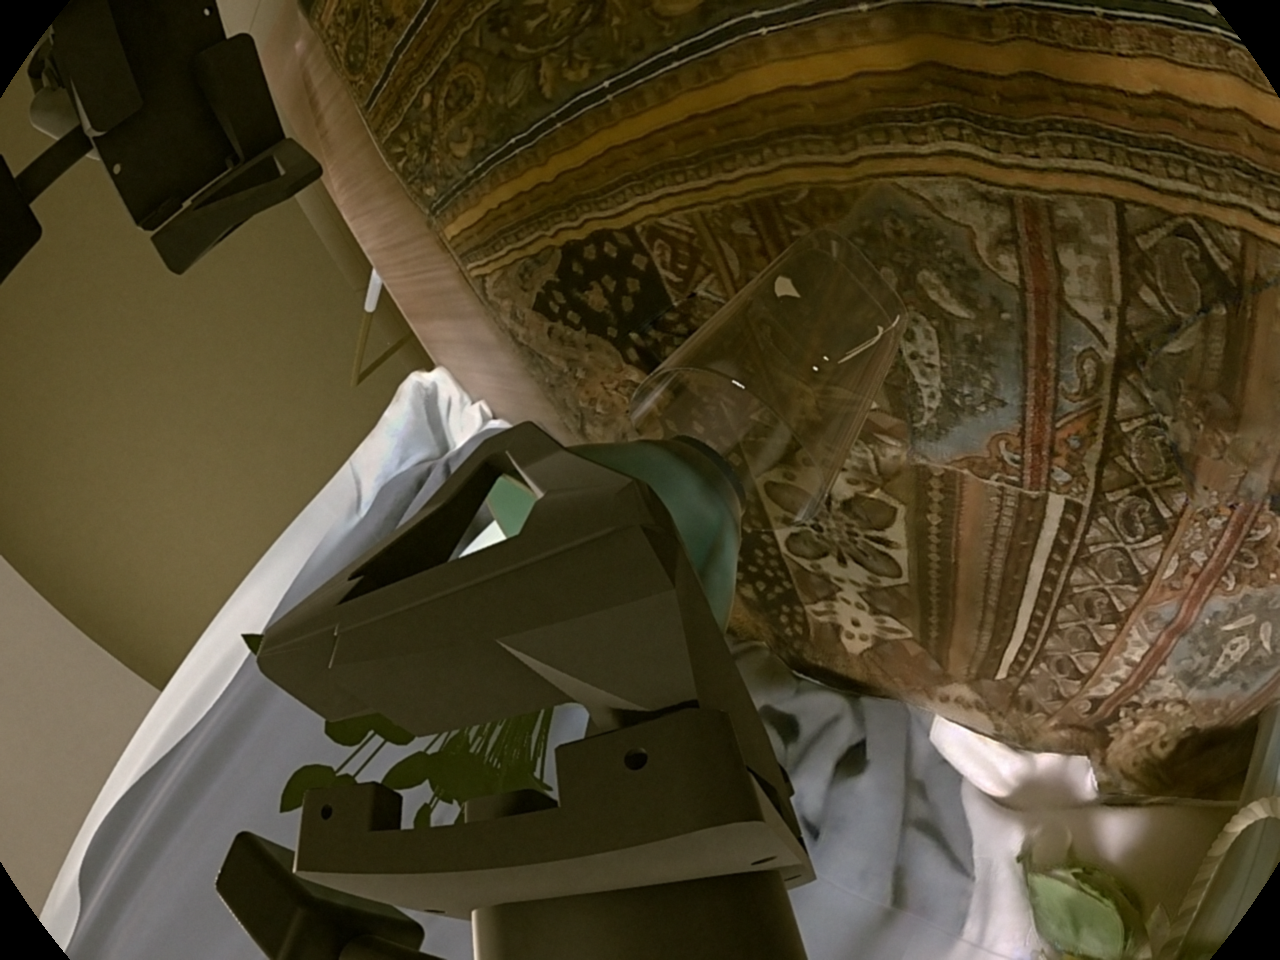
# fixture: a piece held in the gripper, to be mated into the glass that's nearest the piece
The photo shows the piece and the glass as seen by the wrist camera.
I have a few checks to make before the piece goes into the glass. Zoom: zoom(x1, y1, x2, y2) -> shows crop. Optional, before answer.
zoom(550, 220, 940, 610)
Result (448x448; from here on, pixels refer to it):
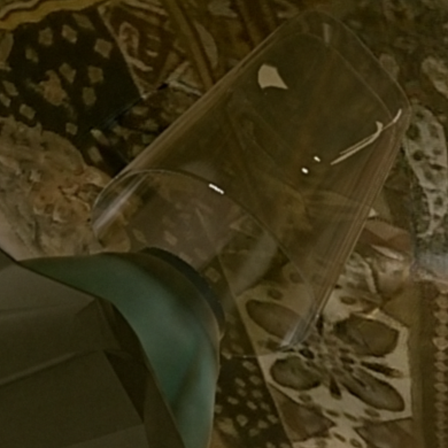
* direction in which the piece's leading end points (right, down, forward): [0.68, -0.60, 0.42]
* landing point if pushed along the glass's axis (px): [190, 277]
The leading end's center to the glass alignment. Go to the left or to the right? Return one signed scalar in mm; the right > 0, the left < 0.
0.3
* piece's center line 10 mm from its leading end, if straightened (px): [156, 323]
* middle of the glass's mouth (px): [195, 272]
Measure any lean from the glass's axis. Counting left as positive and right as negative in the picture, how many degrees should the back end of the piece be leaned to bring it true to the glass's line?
-8°
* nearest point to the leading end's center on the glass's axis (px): [180, 292]
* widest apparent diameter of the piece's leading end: 122 px
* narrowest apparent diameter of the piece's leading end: 61 px
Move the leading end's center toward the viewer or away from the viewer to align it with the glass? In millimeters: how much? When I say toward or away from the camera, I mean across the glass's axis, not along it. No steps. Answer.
3.1 mm toward
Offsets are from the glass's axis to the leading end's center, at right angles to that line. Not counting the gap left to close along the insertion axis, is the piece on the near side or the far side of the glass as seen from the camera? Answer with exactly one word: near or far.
far
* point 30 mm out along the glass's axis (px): [134, 355]
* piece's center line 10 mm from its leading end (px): [152, 319]
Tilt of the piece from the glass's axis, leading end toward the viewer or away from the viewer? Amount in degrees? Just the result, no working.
1 degree away
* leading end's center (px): [176, 296]
